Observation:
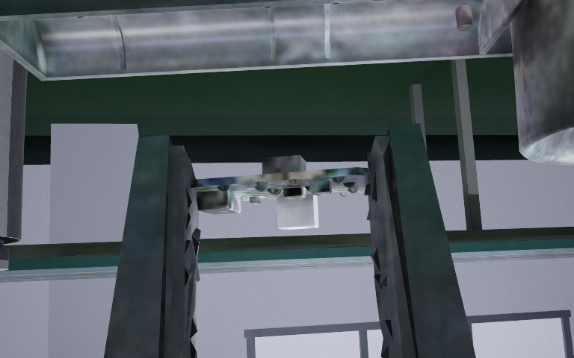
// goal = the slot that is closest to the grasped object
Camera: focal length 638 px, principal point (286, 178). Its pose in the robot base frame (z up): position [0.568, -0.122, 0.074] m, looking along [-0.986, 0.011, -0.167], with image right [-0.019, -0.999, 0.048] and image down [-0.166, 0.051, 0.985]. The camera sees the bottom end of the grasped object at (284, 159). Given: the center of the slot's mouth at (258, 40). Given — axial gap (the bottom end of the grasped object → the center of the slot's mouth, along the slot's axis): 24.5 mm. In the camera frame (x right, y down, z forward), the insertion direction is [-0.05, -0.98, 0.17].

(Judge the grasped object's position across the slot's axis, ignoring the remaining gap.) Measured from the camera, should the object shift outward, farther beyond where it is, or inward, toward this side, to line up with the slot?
Outward
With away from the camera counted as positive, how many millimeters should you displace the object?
11 mm
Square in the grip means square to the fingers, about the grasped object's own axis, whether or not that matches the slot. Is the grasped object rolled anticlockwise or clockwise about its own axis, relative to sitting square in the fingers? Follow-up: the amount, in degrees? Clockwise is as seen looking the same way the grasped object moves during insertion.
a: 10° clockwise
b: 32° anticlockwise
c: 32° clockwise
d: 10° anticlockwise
d
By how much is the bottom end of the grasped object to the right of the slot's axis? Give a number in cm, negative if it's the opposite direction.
0.3
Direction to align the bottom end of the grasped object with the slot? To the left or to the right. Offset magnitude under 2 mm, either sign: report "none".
left
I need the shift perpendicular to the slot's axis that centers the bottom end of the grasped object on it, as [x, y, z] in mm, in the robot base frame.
[-11.1, 3.8, 0.0]
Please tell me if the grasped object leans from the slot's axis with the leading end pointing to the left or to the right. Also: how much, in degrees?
0°
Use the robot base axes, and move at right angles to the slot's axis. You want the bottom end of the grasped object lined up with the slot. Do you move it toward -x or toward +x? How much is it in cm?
-x, 1.1 cm
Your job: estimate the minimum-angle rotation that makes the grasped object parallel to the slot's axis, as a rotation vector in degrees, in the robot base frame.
[0, 1, 0]
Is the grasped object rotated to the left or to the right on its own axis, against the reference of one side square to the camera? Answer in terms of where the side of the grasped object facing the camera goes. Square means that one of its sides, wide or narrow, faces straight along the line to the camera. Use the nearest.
left
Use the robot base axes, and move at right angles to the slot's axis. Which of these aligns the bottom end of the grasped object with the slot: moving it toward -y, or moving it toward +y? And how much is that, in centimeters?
+y, 0.4 cm
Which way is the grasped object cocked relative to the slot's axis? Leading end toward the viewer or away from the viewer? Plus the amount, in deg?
toward, 1°
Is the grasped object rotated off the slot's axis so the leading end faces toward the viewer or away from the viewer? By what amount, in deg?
toward, 1°
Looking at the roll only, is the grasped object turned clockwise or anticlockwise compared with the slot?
anticlockwise
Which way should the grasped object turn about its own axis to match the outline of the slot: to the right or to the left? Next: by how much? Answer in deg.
right, 10°
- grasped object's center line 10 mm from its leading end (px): (287, 223)
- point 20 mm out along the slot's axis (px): (262, 148)
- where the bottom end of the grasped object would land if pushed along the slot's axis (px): (277, 13)
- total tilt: 1°
